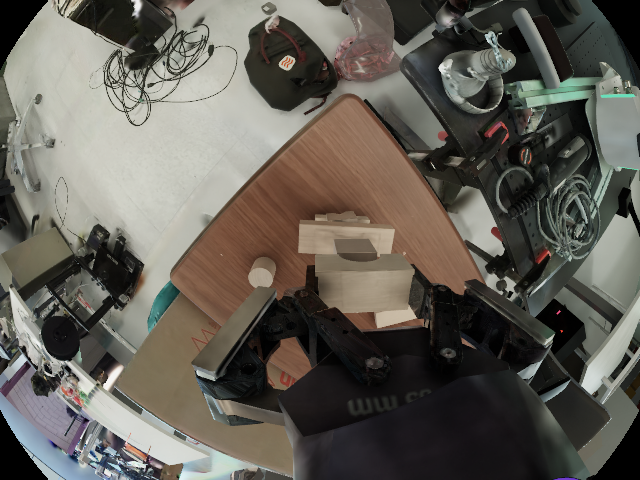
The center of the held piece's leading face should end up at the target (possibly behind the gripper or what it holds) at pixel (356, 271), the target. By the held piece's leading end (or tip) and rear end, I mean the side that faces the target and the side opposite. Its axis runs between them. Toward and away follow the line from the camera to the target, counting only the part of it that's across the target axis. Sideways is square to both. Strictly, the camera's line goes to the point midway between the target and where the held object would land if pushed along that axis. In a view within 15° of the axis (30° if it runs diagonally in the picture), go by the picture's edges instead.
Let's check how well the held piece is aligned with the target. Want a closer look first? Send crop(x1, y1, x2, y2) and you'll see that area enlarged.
crop(290, 210, 410, 330)
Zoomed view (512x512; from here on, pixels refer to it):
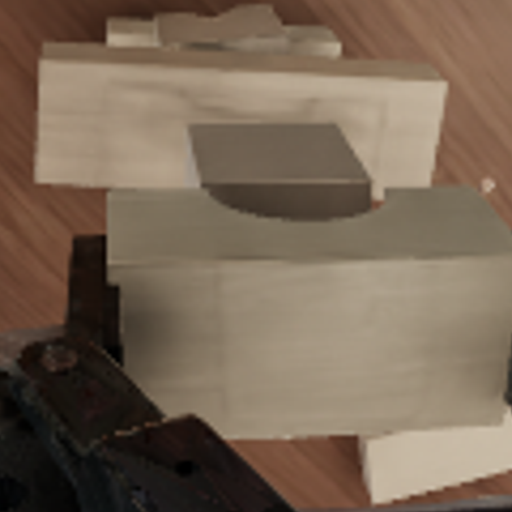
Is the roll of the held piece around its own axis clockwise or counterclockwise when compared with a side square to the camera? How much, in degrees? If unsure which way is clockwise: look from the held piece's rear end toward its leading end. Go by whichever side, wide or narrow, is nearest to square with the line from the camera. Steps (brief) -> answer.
Across its leading end, its midline runs from [107, 270] to [463, 263]
Square to the camera, that would run from [121, 333] to [458, 200]
So it's rolled about 23° clockwise
=> Clockwise, 23 degrees
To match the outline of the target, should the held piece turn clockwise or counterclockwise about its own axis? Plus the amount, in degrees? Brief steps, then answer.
Across its leading end, its midline runs from [107, 270] to [463, 263]
Matched to the target, that would run from [107, 272] to [464, 261]
So it's rolled about 1° clockwise
=> Counterclockwise, 1 degree
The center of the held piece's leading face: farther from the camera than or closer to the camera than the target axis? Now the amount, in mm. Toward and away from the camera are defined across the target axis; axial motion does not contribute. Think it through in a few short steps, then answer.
Leading end at [290, 268], target at [284, 264]
Gap along the axis ≈ 2.5 mm
Pushed straight on, it lands at [288, 261]
Its miss has a component of 1.0 px closer to the camera
Scale that way ≈ 5.14 px/mm
Offset = 1.0 / 5.14 = 0.2 mm
=> Closer, 0.2 mm
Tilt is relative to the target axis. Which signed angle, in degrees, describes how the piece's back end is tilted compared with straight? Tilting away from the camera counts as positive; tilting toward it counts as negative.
-3°
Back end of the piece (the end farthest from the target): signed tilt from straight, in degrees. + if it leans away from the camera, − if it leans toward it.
-3°
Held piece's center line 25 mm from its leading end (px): [318, 339]
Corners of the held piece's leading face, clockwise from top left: [106, 187], [473, 184], [453, 338], [107, 348]
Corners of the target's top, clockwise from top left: [199, 183], [375, 179], [360, 336], [195, 343]
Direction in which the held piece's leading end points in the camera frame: [-0.02, -0.29, 0.96]
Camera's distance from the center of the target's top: 18.1 cm
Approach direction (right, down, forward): [-0.03, -0.35, 0.94]
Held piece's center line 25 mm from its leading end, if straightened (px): [319, 347]
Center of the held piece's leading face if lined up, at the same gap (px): [286, 271]
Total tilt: 3 degrees
